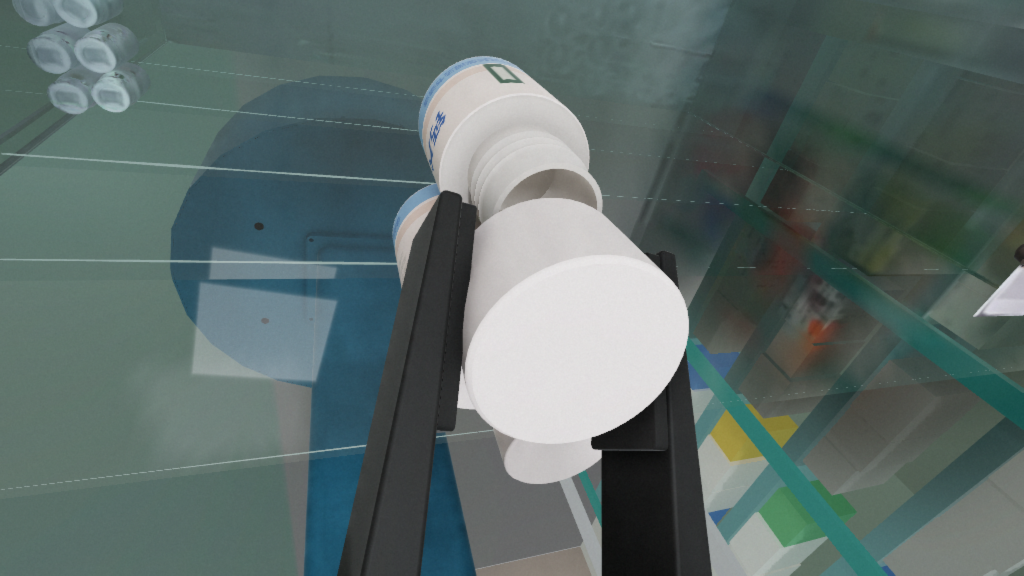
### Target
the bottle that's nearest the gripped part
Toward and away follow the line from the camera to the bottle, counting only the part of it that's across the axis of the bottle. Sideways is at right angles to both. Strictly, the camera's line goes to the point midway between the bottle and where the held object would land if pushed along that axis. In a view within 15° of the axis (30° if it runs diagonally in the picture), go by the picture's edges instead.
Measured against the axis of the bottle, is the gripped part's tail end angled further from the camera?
No
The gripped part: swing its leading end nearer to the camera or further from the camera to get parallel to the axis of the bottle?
Nearer
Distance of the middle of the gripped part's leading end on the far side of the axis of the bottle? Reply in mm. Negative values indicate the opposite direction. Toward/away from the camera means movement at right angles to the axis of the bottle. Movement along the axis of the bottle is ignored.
7.2
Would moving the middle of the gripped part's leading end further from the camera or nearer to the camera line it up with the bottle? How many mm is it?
Nearer, 7.2 mm
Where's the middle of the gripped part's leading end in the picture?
x=540, y=286
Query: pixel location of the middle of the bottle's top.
x=548, y=218
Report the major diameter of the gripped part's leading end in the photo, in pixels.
187 px
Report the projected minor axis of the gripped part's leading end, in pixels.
154 px
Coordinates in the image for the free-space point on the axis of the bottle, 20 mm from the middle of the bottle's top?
x=583, y=270
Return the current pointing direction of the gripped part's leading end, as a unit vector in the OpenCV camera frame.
[-0.23, -0.50, 0.84]
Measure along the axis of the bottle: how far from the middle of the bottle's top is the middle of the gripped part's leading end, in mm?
9.6 mm
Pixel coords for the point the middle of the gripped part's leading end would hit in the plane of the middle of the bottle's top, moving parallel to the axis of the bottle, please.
x=526, y=261
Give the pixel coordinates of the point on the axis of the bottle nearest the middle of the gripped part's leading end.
x=563, y=241
